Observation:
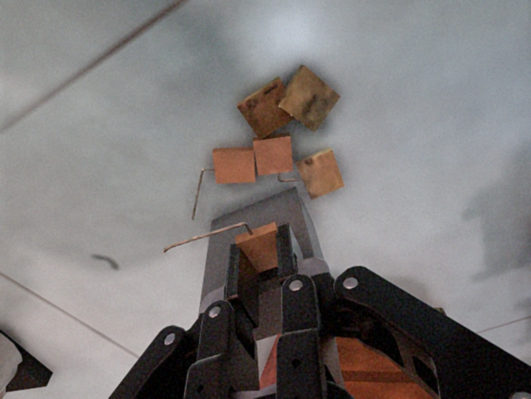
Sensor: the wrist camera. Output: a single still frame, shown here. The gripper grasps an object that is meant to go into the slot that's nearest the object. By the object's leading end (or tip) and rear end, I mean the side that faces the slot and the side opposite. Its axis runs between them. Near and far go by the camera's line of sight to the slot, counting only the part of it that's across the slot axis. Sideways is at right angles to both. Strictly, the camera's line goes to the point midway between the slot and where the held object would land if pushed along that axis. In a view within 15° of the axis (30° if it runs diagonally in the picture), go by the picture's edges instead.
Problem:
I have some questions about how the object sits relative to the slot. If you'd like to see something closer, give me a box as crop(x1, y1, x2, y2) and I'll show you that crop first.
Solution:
crop(220, 180, 330, 290)
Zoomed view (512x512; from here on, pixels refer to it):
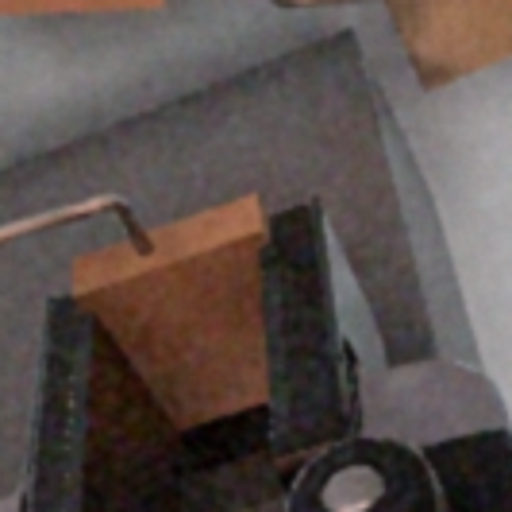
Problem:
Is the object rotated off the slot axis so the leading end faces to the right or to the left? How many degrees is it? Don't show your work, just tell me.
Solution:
Left, 0.4°
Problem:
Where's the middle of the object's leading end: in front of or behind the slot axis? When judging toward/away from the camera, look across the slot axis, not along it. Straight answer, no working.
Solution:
Behind
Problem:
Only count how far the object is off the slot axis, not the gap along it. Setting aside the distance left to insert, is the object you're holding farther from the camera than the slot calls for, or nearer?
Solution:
Farther
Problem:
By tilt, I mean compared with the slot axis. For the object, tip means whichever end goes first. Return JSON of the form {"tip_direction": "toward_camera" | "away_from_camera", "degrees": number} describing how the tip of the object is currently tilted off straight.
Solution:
{"tip_direction": "away_from_camera", "degrees": 3.4}
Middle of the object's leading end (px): (253, 386)
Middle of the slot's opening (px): (268, 416)
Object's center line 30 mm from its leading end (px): (143, 210)
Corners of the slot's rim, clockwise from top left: (169, 420), (363, 351), (375, 411), (172, 482)
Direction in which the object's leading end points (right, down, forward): [0.38, 0.71, 0.59]
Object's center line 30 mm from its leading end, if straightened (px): (135, 202)
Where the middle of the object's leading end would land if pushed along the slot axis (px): (265, 404)
